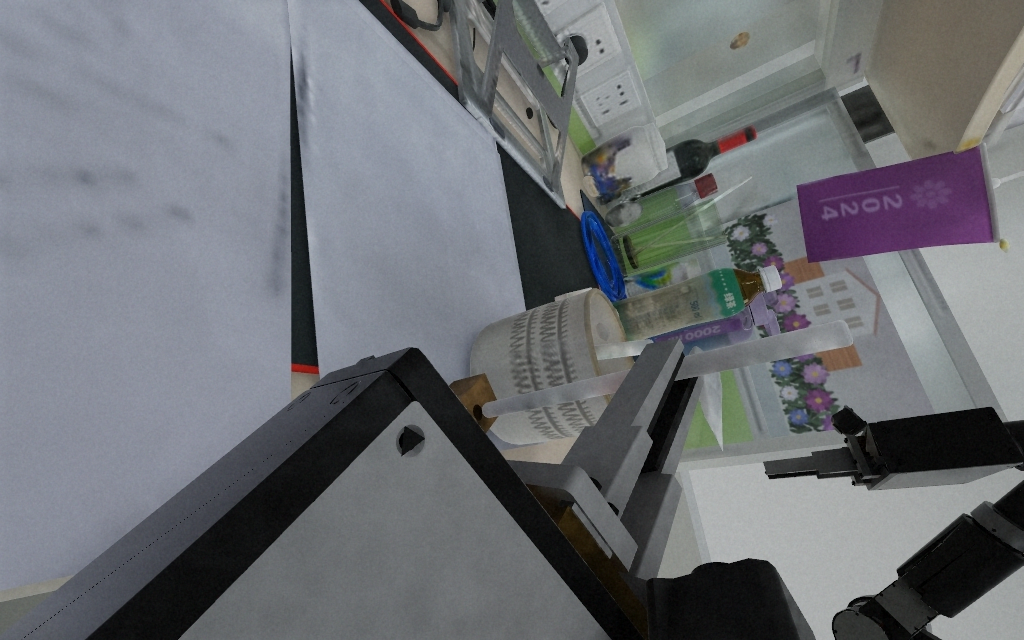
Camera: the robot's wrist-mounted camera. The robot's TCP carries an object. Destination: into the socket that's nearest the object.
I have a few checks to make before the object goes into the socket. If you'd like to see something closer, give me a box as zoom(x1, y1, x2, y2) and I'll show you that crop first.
zoom(450, 360, 550, 460)
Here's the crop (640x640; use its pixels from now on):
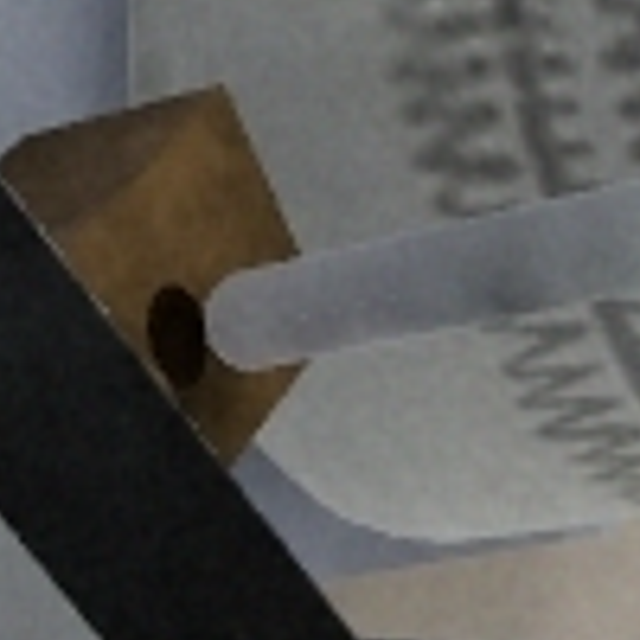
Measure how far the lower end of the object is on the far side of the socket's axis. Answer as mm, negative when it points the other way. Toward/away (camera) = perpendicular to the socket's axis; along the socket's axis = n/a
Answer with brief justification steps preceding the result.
Leading end at (232, 324), socket at (178, 335)
Gap along the axis ≈ 3.1 mm
Pushed straight in, it lands at (201, 330)
Its miss has a component of 23.9 px farther from the camera
Scale that way ≈ 6.83 px/mm
Offset = 23.9 / 6.83 = 3.5 mm
So: 3.5
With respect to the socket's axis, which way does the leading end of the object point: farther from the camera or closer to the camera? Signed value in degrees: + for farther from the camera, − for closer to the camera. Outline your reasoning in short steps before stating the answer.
Leading end at (232, 324)
30 mm back along its center line: (504, 264)
If it were straight, that would be at (552, 255)
The difference has a component of 39.2 px closer to the camera
At about 5.87 px/mm, that's 39.2 / 5.87 = 6.7 mm
Its tail end leans asin(6.7 / 30) = 13° that way, so its leading end points farther from the camera
So: 13
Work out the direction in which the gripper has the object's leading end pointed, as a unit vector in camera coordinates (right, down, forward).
[-0.72, 0.29, 0.63]
